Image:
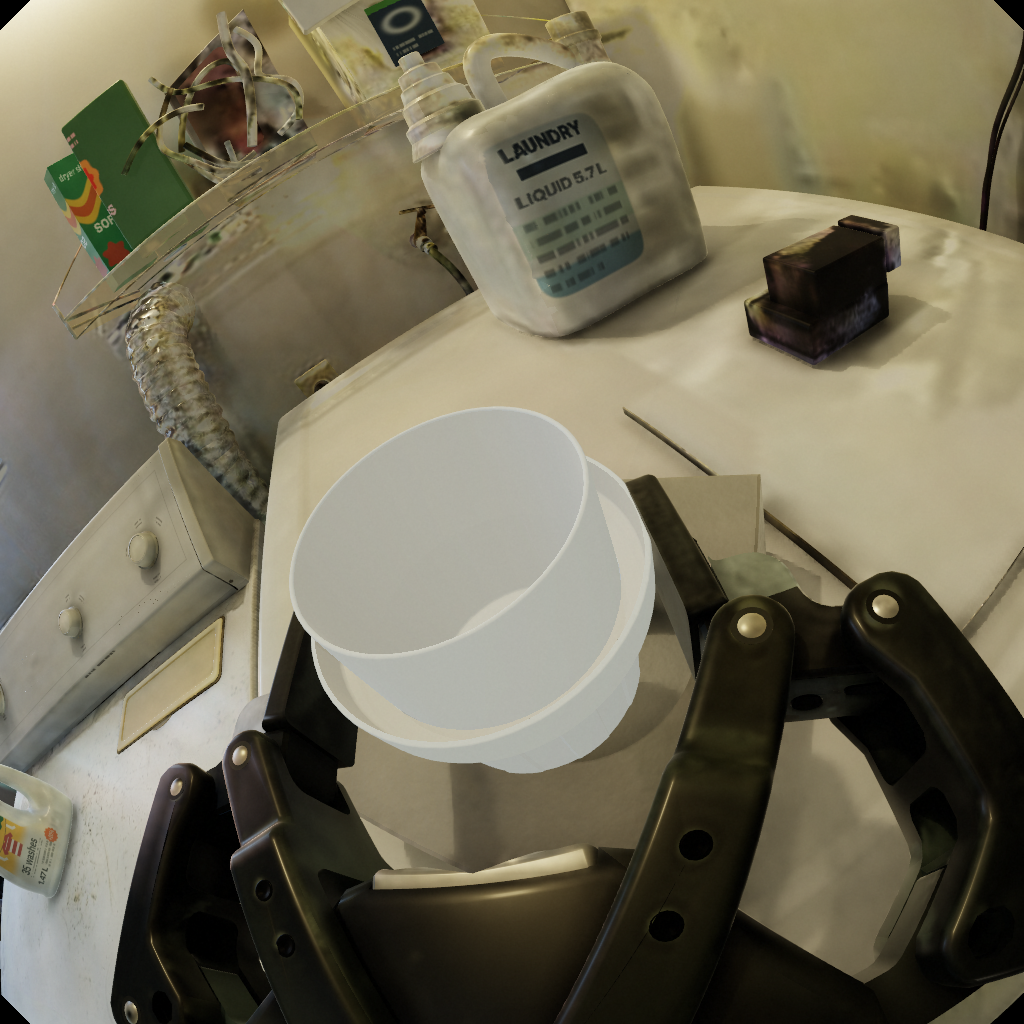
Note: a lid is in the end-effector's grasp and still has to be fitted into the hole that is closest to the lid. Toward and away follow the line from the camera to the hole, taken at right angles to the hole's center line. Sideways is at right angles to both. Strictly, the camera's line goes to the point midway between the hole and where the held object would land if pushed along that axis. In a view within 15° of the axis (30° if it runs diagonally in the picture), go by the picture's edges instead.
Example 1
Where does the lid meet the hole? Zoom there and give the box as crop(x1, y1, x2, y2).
crop(190, 390, 760, 960)
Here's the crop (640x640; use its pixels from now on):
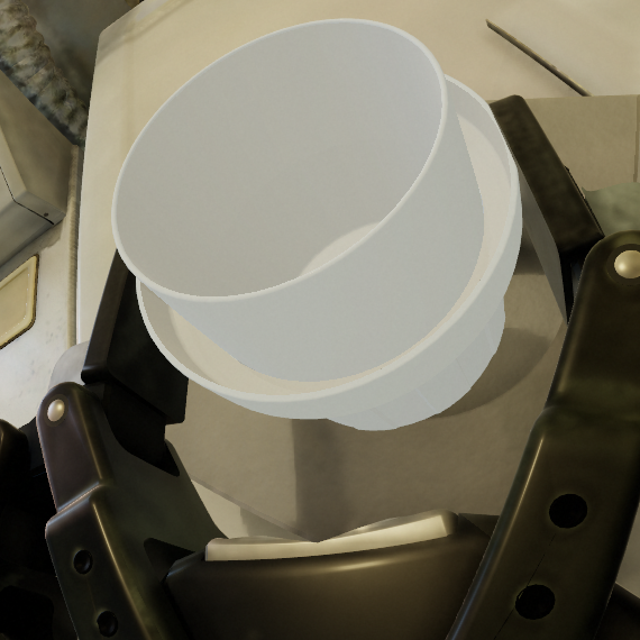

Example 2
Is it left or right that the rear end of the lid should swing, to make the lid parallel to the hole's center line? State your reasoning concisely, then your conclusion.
Leading end at (385, 315)
50 mm back along its center line: (300, 191)
If it were straight, that would be at (275, 194)
The difference has a component of 22.3 px right
At about 5.73 px/mm, that's 22.3 / 5.73 = 3.9 mm
Its rear end leans asin(3.9 / 50) = 4° that way, so its leading end points left
Answer: left

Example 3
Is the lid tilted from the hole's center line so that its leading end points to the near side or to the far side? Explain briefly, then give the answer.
If it were straight, the lid would be seen about 35° from end-on
It's seen about 31° from end-on
Its rear end leans 35 - 31 = 4° to the near side, so its leading end points to the far side
Answer: far side

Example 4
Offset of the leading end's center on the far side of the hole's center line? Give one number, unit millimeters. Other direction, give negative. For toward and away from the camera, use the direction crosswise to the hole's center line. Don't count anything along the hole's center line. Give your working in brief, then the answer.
Leading end at (385, 315), hole at (434, 288)
Gap along the axis ≈ 5.5 mm
Pushed straight in, it lands at (393, 324)
Its miss has a component of 2.7 px to the near side
Scale that way ≈ 3.31 px/mm
Offset = 2.7 / 3.31 = 0.8 mm
Answer: -0.8

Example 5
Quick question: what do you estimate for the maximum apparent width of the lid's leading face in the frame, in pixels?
238 px

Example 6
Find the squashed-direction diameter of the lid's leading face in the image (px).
204 px

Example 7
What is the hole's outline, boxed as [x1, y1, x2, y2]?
[316, 181, 568, 418]

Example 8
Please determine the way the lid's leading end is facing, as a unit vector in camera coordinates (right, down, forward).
[0.32, 0.67, 0.67]
